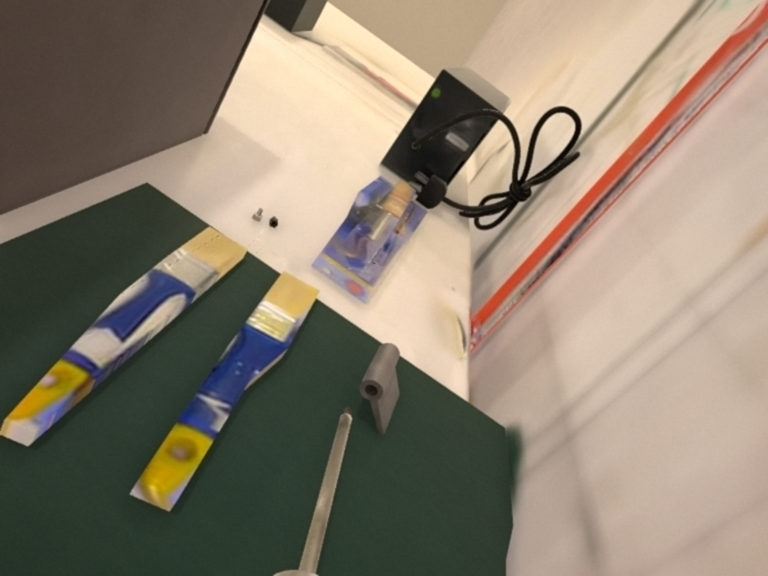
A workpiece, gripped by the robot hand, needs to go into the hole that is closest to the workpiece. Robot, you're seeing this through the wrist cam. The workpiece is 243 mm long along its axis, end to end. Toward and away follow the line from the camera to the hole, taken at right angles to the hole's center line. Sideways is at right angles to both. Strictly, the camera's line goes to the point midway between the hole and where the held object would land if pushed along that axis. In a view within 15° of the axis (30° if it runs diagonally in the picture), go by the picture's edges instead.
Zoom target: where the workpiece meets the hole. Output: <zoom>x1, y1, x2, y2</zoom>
<zoom>300, 350, 400, 450</zoom>
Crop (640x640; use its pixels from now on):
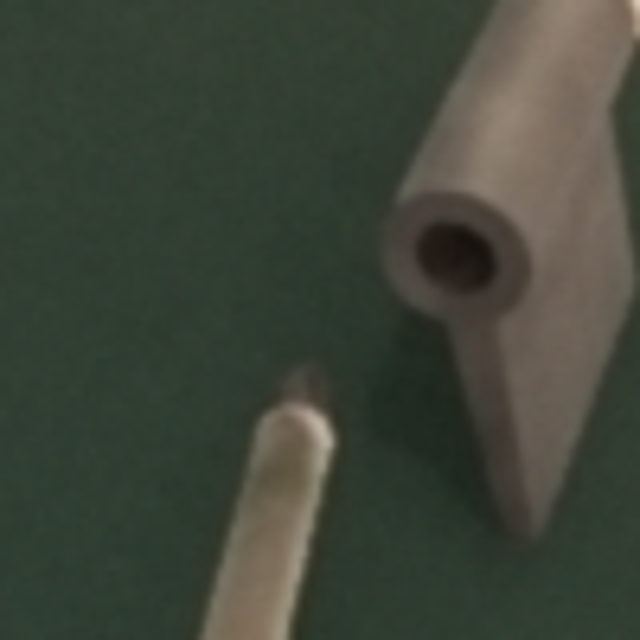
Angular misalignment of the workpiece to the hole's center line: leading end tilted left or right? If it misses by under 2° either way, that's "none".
Left
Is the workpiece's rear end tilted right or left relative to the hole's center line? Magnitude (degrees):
8° right
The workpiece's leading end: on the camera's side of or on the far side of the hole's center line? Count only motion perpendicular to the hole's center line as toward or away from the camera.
Far side
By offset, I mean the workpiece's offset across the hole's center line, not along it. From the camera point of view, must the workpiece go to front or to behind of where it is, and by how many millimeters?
To front, 4 mm
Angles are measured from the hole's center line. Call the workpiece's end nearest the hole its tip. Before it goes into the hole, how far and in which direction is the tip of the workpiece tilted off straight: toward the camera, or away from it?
8° away from the camera
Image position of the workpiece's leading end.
[311, 371]
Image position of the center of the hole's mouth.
[455, 258]
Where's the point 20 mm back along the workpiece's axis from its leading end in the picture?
[279, 507]
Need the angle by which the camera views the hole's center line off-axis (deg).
37
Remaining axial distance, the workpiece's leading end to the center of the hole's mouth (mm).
18 mm
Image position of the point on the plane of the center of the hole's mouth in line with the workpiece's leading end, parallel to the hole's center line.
[370, 256]
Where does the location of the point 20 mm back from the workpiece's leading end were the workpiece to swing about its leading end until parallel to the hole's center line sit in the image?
[236, 518]
